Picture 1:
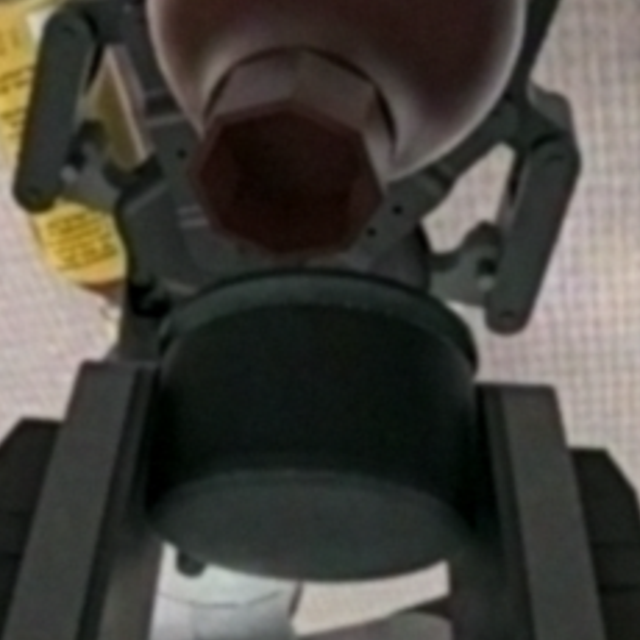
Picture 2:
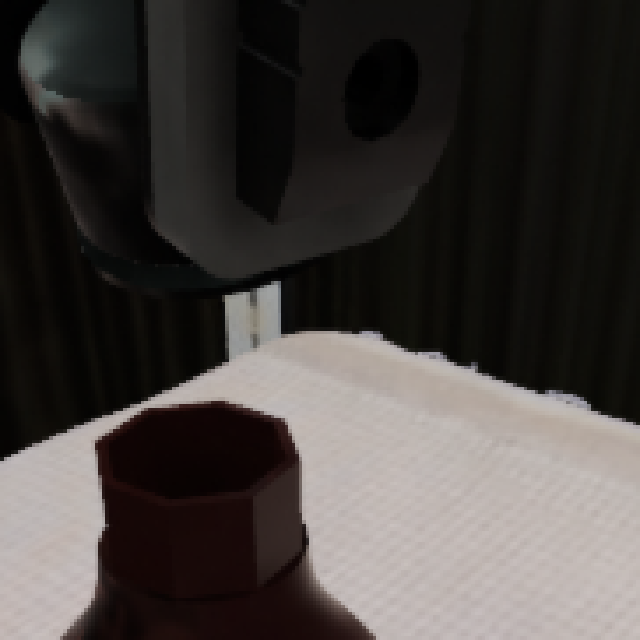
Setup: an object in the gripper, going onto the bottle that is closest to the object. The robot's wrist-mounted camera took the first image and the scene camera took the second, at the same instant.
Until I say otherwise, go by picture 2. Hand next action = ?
Swing the object's tail end 11.5° right and 12.1° farther from the camera, pivoting on its leading end. Shift the object 5.3 mm left and 5.6 mm farther from the camera. Then slide it straight on.
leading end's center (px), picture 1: (319, 357)
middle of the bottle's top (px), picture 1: (284, 185)
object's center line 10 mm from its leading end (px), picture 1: (313, 455)
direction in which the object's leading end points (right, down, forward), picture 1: [0.07, -0.86, 0.51]
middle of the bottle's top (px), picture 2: (197, 448)
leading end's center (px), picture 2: (232, 195)
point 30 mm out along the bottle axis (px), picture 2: (175, 176)
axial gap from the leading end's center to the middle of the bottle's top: 29.8 mm
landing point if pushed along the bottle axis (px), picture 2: (246, 472)
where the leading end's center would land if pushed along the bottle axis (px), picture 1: (348, 180)
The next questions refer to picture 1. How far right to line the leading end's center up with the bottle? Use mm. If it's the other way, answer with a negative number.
-7.2
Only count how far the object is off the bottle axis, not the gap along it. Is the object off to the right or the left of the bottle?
It's off to the right.
